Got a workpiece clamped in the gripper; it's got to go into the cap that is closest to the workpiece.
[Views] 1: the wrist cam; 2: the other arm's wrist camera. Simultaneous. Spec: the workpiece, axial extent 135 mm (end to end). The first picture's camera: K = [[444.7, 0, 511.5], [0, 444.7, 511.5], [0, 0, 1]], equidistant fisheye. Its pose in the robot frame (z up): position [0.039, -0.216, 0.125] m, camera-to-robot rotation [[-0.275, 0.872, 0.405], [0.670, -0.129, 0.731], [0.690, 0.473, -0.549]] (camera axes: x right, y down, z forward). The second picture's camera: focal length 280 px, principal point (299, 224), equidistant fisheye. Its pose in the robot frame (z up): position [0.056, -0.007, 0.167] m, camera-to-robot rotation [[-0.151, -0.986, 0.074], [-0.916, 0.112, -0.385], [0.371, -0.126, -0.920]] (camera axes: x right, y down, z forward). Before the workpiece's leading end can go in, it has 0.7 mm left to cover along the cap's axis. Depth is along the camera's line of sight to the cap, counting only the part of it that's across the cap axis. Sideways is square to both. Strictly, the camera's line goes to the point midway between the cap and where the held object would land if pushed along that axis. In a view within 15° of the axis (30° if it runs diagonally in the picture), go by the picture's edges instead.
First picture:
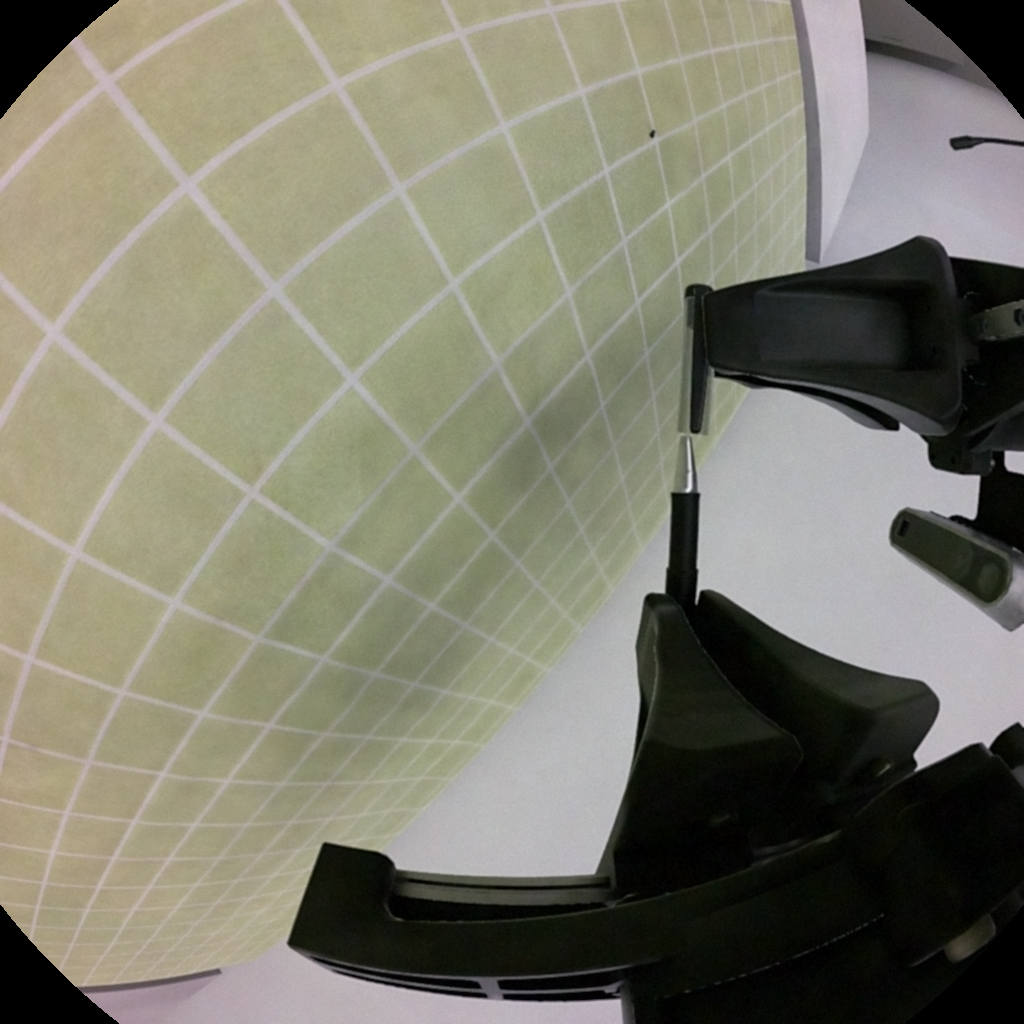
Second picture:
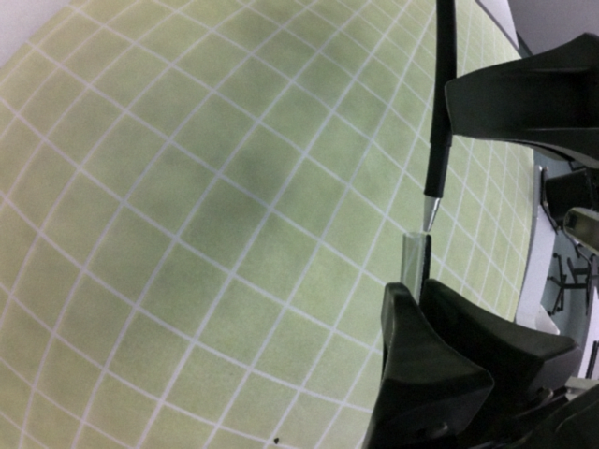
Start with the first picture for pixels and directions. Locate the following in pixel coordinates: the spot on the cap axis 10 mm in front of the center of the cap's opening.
(689, 468)
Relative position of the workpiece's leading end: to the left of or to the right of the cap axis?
left
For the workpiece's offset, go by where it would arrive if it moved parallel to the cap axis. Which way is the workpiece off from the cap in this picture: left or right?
left
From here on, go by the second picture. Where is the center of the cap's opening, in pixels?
(414, 234)
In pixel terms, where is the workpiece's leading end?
(426, 231)
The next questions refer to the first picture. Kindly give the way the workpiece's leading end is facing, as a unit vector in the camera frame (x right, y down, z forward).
[0.00, -1.00, -0.09]
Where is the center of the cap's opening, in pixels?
(692, 433)
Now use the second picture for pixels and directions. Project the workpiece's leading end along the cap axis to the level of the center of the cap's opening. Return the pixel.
(426, 232)
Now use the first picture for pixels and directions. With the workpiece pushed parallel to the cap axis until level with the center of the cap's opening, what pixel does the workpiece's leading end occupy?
(685, 433)
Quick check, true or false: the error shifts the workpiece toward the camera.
True
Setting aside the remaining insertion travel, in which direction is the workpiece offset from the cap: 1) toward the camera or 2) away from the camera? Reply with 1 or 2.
1
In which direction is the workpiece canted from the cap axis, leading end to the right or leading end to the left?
left
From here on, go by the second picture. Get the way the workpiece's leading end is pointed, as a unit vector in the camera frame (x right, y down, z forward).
[-0.08, 0.95, 0.30]
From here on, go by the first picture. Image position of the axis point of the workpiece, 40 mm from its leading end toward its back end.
(681, 580)
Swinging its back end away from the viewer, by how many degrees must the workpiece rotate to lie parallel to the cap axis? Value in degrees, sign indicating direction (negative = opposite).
6
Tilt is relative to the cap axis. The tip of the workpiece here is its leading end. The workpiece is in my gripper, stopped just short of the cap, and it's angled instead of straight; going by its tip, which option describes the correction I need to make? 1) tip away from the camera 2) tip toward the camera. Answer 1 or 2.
2
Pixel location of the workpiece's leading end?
(685, 436)
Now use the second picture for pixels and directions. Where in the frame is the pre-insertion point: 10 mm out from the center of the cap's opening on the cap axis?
(415, 210)
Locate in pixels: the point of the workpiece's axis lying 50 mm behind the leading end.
(443, 112)
